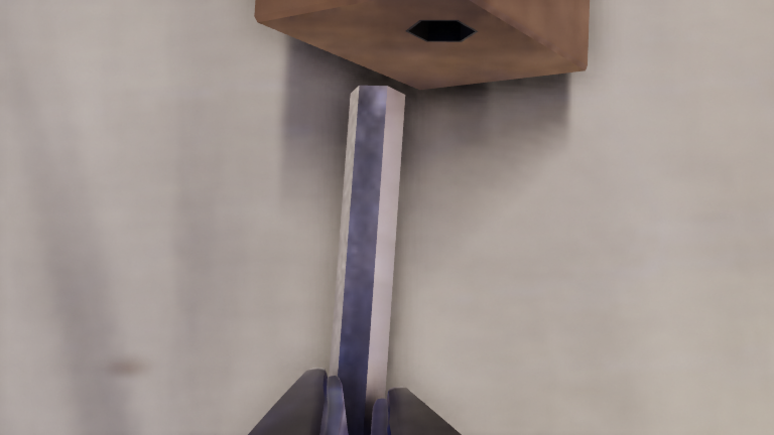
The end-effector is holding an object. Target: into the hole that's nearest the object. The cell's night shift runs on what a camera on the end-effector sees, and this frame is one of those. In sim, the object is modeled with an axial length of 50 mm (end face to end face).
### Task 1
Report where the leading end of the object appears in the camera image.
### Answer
[377, 93]
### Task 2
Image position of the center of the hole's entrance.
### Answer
[441, 31]
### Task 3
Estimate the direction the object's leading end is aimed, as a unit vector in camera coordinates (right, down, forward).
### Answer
[0.07, -0.99, 0.16]
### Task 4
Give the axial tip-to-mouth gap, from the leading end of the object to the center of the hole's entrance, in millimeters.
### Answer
6 mm
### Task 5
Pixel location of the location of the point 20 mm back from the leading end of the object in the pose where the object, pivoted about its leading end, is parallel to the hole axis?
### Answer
[366, 295]
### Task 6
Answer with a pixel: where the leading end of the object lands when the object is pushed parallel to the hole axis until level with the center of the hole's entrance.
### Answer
[381, 38]
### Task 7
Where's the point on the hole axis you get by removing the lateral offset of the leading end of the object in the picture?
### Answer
[438, 88]
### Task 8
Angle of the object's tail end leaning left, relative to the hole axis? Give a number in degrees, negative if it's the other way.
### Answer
1
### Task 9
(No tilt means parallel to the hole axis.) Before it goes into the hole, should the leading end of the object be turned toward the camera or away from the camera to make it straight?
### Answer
toward
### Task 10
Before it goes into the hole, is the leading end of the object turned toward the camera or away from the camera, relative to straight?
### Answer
away
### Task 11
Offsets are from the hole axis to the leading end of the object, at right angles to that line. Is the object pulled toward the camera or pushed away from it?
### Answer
pushed
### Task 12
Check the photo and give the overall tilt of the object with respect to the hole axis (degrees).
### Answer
3°
